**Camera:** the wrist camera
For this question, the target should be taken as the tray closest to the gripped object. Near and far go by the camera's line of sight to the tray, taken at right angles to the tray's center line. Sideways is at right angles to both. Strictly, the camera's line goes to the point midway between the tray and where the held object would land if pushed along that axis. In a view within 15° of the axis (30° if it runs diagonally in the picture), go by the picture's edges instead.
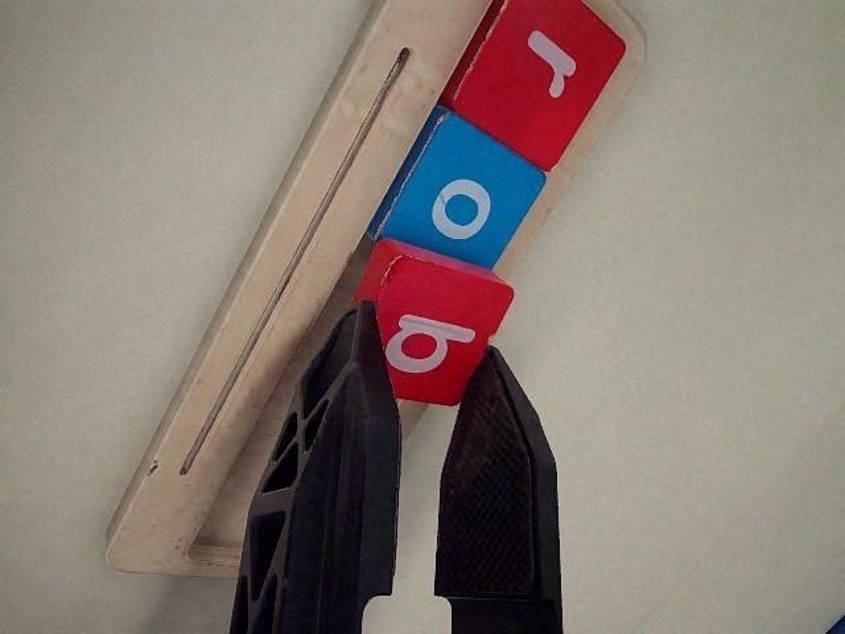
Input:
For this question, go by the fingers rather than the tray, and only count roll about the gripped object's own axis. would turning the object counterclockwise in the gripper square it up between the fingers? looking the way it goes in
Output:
no
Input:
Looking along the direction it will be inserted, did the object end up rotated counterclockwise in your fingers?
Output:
Yes
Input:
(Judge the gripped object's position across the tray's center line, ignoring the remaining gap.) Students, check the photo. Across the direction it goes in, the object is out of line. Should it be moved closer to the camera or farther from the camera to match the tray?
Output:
Farther
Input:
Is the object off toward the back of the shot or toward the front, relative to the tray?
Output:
Toward the front
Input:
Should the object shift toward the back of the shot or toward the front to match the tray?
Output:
Toward the back
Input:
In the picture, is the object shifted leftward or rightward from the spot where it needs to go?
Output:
It's shifted rightward.
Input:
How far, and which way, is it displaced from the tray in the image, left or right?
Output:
30.9 mm right
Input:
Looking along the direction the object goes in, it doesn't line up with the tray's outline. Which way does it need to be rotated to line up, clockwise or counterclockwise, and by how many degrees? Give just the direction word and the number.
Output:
clockwise 7.0
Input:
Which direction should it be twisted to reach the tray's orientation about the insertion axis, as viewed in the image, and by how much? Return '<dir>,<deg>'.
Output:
clockwise,7.0
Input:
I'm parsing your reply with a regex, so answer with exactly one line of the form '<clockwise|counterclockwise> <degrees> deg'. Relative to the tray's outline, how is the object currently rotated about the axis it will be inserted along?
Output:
counterclockwise 7.0 deg
